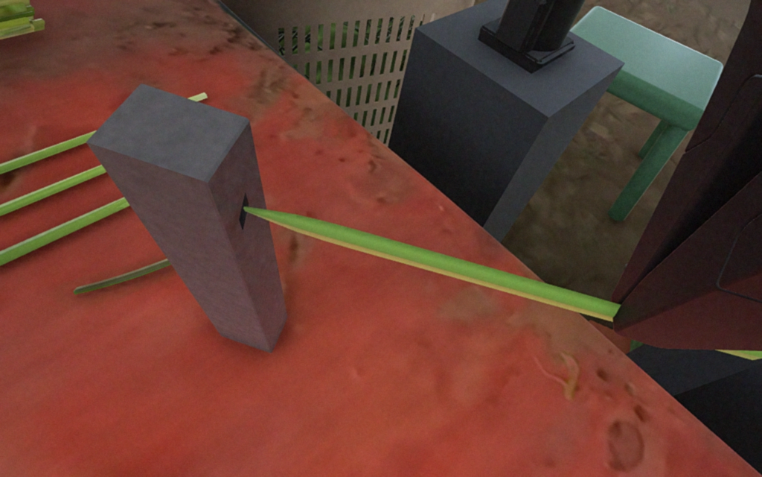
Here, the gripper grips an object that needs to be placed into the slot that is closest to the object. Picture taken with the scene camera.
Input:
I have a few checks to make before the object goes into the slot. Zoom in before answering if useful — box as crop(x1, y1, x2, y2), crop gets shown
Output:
crop(190, 130, 370, 310)
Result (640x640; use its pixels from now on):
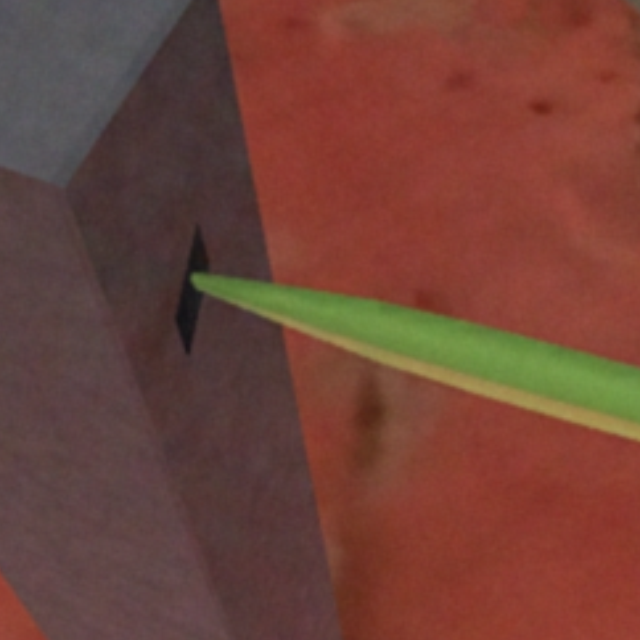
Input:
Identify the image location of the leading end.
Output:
[190, 279]
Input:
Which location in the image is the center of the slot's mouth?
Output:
[192, 291]
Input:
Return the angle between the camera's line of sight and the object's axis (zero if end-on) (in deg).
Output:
66
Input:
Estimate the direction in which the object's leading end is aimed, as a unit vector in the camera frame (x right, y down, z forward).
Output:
[-0.96, -0.27, 0.10]
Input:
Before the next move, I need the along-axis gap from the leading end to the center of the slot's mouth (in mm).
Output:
0.4
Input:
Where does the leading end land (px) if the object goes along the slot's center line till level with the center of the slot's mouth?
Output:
[183, 276]
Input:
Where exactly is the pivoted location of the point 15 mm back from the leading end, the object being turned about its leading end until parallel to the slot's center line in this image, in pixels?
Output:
[416, 354]
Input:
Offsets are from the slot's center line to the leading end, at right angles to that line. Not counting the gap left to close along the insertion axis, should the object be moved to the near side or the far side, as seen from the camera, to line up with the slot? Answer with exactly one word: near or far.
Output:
far
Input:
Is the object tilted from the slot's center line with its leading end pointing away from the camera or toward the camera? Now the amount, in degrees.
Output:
4 deg away
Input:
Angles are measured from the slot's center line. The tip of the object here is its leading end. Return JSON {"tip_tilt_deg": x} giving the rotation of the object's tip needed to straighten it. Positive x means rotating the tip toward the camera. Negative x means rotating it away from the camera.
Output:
{"tip_tilt_deg": 4}
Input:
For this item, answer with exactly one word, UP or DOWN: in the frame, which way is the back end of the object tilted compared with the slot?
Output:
UP
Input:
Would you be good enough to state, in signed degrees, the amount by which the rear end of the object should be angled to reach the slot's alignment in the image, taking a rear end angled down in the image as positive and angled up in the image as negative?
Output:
+3°
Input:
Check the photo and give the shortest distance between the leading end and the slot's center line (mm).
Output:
2.4
